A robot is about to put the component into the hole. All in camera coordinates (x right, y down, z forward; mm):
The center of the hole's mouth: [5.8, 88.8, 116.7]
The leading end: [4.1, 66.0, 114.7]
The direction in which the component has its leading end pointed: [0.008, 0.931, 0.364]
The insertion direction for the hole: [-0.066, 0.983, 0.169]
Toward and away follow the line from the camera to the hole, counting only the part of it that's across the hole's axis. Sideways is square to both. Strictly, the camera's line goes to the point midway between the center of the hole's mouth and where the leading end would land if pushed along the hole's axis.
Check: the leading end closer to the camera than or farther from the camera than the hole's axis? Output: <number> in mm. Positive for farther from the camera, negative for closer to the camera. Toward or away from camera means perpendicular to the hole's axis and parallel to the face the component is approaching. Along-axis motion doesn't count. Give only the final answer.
1.6

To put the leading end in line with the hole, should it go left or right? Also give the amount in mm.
Right, 3.3 mm

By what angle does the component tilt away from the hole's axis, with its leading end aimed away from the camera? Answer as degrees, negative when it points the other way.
12

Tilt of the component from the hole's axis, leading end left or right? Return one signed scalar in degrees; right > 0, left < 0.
3
